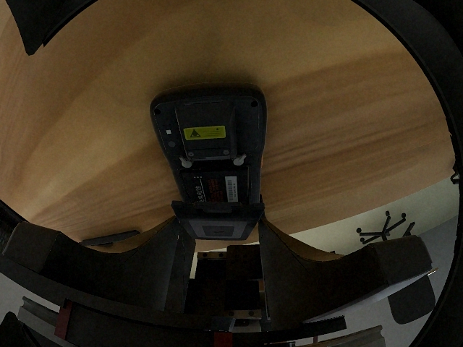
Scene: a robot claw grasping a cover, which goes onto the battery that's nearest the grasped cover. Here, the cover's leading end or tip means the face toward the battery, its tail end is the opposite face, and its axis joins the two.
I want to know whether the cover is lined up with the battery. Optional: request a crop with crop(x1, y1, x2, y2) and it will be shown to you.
crop(150, 150, 290, 290)
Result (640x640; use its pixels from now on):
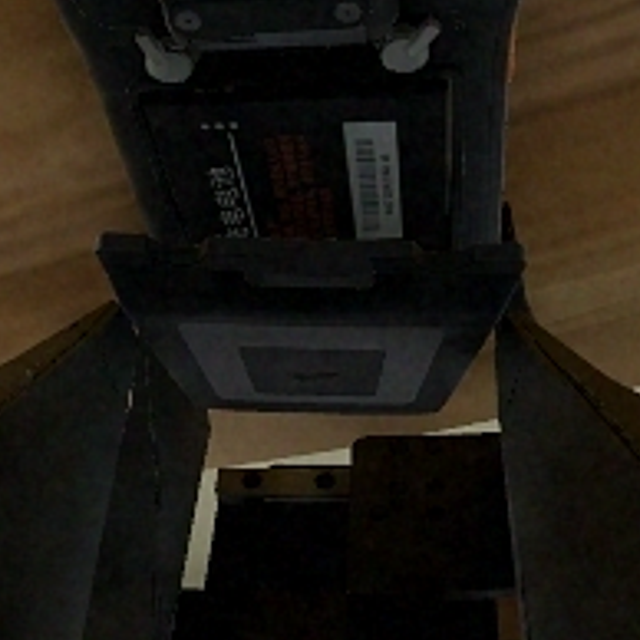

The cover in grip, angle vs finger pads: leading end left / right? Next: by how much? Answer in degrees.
0 degrees

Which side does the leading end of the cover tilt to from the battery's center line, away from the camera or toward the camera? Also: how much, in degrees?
14 degrees toward

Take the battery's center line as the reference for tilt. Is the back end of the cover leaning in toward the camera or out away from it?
away

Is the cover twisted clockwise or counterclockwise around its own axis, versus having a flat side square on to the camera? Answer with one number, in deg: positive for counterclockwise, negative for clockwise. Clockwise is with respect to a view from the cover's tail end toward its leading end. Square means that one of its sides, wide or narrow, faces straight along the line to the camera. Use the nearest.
1

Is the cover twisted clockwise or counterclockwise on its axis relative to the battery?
clockwise
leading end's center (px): [314, 326]
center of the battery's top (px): [314, 235]
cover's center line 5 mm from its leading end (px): [314, 354]
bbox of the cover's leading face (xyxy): [90, 229, 533, 381]
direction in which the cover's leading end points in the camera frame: [0.01, -0.88, 0.48]
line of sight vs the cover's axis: 75 degrees
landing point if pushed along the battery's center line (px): [318, 242]
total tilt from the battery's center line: 14 degrees
